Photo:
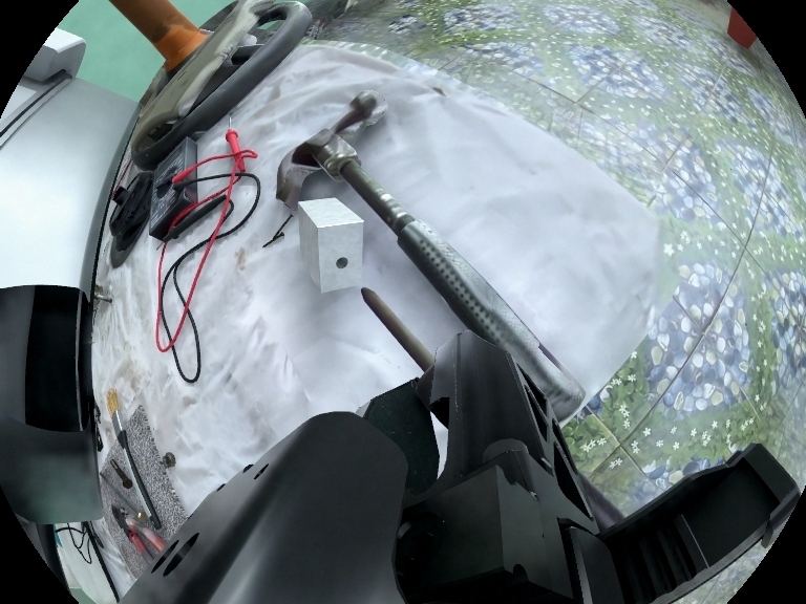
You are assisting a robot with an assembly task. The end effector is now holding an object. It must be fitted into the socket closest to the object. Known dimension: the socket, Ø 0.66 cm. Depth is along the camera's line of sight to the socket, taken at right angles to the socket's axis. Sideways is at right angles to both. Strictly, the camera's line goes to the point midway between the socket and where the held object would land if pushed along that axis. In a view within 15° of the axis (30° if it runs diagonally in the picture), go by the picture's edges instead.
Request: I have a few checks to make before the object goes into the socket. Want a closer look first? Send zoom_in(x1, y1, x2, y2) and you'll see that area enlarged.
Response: zoom_in(290, 220, 410, 340)
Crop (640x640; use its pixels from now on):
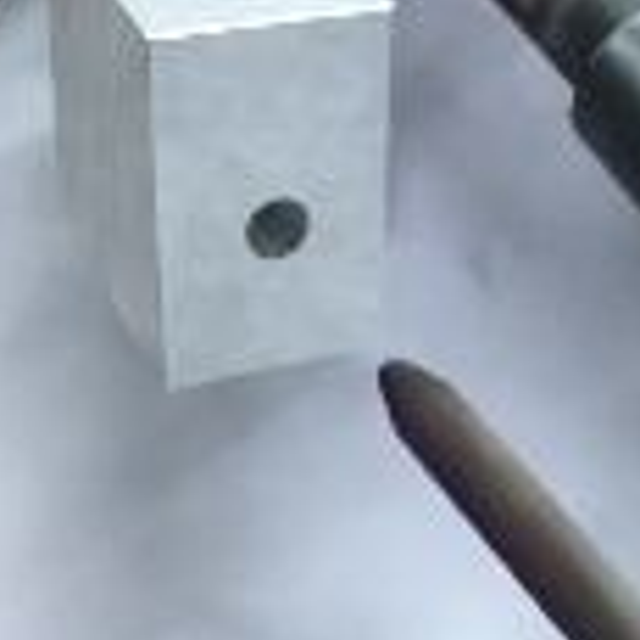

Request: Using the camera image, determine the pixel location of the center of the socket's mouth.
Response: (278, 229)

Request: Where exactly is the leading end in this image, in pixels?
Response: (392, 373)

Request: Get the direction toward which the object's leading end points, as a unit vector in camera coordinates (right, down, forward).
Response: [-0.55, -0.57, 0.61]

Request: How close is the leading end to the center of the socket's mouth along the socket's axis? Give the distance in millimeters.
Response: 33 mm

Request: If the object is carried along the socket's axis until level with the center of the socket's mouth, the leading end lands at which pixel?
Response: (259, 201)

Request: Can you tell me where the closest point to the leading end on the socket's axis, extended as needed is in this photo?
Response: (412, 402)

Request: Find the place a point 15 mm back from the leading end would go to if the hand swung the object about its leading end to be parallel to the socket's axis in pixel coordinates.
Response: (472, 475)

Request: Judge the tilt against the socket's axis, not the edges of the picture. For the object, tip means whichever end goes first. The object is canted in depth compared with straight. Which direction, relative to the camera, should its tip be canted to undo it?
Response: Away from the camera

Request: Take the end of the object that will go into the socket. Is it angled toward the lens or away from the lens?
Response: Toward the lens

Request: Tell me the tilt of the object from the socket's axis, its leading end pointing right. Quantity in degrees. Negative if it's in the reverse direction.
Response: -2

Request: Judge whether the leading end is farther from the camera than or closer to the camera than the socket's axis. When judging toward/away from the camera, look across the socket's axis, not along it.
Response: Closer

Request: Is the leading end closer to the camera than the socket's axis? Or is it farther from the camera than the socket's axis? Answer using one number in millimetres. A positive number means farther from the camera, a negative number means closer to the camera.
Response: -4
